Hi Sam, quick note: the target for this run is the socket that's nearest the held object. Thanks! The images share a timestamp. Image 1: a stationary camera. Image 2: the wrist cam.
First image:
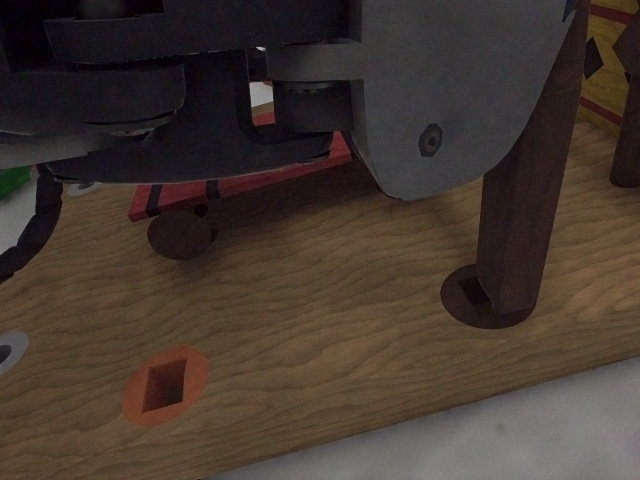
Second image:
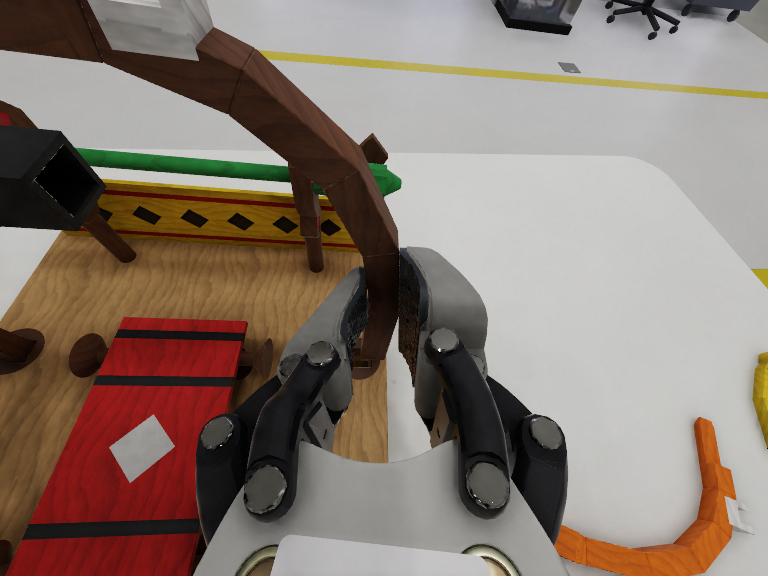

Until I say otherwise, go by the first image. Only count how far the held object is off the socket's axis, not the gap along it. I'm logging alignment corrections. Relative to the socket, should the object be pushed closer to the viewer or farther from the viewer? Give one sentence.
It should be pushed farther from the viewer.
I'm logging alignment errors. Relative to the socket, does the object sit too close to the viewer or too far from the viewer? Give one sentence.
It sits too close to the viewer.
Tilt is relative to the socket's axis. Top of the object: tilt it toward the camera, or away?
Toward
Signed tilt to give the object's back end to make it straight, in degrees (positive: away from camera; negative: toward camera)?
-2°
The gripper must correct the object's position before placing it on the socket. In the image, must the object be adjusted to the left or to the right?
To the left
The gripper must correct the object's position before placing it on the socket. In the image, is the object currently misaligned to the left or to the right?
To the right
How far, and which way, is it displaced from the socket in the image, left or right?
4.7 mm right
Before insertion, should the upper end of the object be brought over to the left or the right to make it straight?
left
